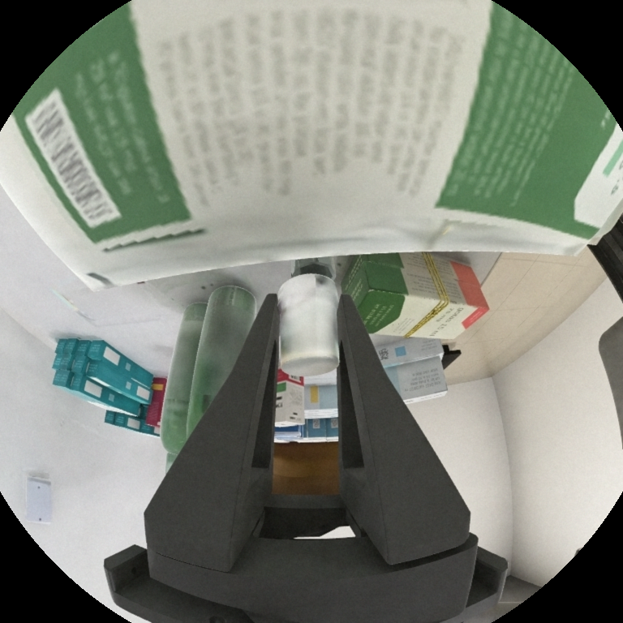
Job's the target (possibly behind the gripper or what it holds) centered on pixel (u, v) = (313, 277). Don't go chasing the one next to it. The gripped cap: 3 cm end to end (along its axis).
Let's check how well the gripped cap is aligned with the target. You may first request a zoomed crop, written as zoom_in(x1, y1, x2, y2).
zoom_in(220, 240, 390, 410)
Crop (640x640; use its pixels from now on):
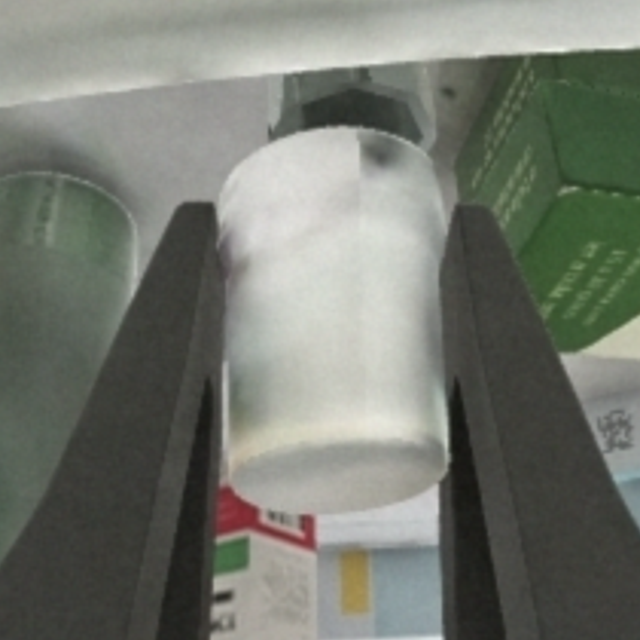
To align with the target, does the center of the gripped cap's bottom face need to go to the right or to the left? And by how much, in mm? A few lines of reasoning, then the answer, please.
Leading end at (328, 195), target at (352, 139)
Gap along the axis ≈ 7.1 mm
Pushed straight on, it lands at (327, 141)
Its miss has a component of 25.9 px to the left
Scale that way ≈ 9.73 px/mm
Offset = 25.9 / 9.73 = 2.7 mm
=> 2.7 mm right
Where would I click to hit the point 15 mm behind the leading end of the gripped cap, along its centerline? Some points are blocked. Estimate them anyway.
(332, 328)
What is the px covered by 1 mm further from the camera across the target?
6.5
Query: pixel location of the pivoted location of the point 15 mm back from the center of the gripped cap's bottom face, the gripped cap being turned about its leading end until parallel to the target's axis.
(331, 328)
